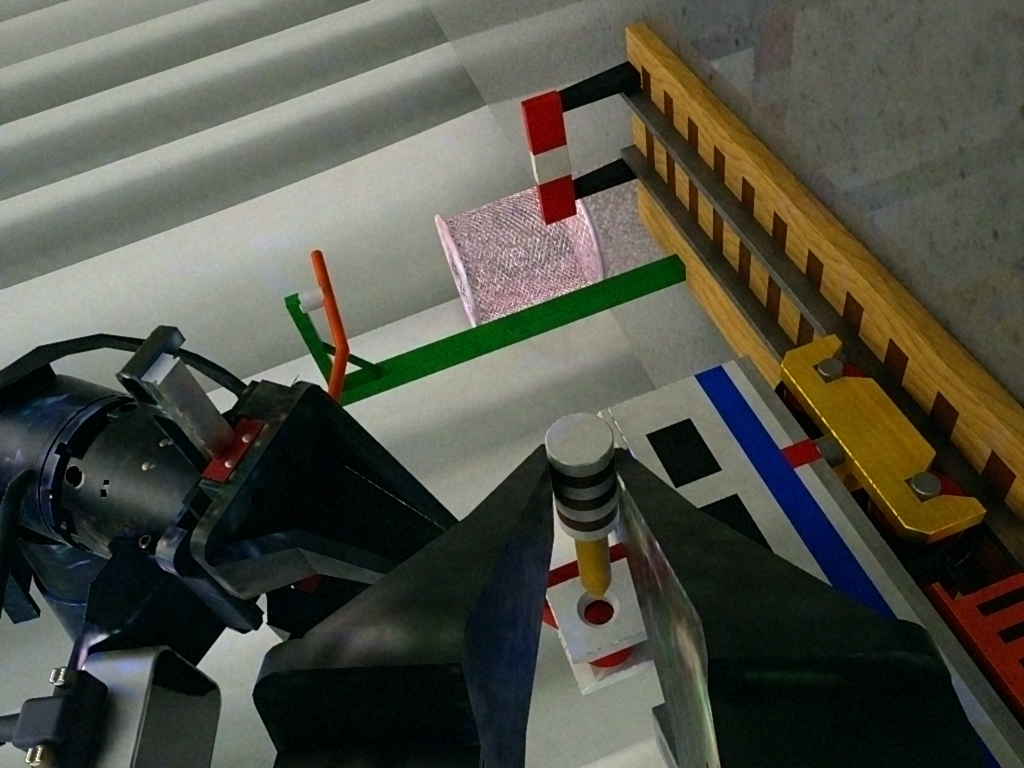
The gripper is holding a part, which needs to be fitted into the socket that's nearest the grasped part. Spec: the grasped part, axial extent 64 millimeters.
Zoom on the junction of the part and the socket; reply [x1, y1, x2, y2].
[490, 510, 650, 670]
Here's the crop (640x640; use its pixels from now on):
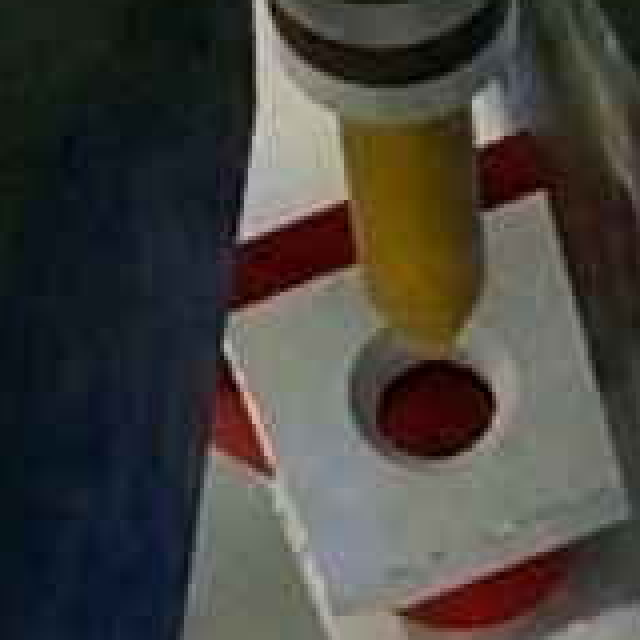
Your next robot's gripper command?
Tilt the part's rear end 3 degrees towards the camera, pivoting on its leading end. Shift the part 0.0006 m left and 0.0027 m away from the camera. Then guide it straight in.
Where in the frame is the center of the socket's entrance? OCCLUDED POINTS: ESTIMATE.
(431, 392)
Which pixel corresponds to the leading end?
(431, 335)
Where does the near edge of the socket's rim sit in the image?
(442, 462)
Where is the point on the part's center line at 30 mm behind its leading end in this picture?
(400, 76)
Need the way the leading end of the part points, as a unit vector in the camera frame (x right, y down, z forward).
[0.13, 0.68, 0.72]
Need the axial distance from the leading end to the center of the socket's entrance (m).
0.0138 m
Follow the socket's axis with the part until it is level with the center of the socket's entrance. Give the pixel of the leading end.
(446, 427)
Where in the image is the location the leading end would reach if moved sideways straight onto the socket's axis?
(415, 299)
